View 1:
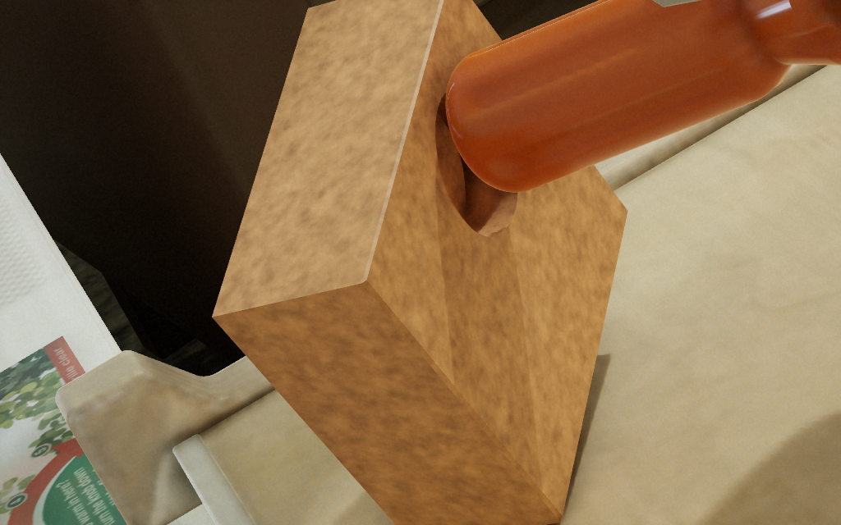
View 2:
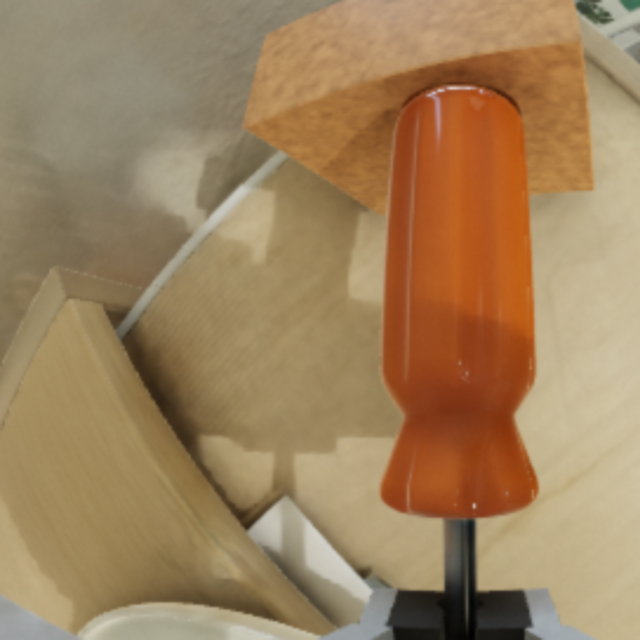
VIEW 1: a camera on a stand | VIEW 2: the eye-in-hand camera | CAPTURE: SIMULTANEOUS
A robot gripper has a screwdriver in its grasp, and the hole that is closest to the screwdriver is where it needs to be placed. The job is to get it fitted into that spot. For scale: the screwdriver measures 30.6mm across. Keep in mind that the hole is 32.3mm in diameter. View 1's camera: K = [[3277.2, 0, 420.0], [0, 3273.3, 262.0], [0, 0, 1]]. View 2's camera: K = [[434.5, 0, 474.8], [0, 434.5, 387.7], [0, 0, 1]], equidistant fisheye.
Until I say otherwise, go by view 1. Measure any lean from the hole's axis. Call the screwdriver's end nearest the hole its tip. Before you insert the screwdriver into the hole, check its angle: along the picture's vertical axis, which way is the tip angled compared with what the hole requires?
Down
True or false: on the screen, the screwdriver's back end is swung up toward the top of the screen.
True
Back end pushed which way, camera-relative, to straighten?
Away from the camera.
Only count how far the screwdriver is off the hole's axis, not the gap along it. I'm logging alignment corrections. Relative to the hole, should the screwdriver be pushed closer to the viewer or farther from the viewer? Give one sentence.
It should be pushed farther from the viewer.
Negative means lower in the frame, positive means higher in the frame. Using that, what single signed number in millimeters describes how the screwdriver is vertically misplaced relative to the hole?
+5.8 mm
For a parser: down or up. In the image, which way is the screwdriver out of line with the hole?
up
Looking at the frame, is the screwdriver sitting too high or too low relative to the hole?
Too high
